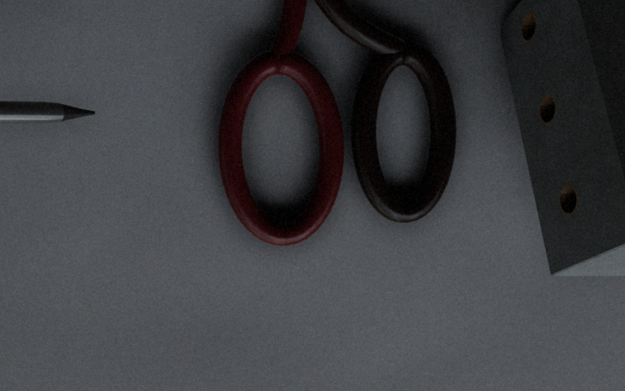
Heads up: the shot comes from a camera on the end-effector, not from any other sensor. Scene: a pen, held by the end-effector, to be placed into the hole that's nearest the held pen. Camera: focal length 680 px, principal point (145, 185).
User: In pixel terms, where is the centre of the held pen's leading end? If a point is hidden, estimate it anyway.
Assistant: (95, 112)
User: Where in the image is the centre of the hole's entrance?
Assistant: (547, 109)
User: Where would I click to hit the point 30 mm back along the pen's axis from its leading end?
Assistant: (15, 112)
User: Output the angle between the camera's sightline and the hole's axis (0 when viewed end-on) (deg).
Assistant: 60.3 degrees
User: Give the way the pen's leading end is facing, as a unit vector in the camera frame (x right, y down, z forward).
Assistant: [0.83, -0.06, 0.56]
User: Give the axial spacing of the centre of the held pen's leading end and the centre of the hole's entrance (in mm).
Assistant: 156.7 mm
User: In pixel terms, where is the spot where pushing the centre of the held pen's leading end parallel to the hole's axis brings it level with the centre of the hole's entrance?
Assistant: (541, 110)
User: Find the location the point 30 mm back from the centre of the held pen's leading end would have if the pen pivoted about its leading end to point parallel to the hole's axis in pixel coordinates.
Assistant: (10, 113)
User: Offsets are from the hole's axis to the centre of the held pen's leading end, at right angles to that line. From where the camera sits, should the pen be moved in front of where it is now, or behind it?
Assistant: in front
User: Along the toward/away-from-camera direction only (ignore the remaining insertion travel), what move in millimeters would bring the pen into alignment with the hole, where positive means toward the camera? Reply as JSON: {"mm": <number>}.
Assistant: {"mm": 3.4}
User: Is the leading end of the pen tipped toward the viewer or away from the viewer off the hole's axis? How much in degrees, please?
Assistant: away, 35.0 degrees
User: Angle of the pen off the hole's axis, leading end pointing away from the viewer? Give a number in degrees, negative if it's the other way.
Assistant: 35.0
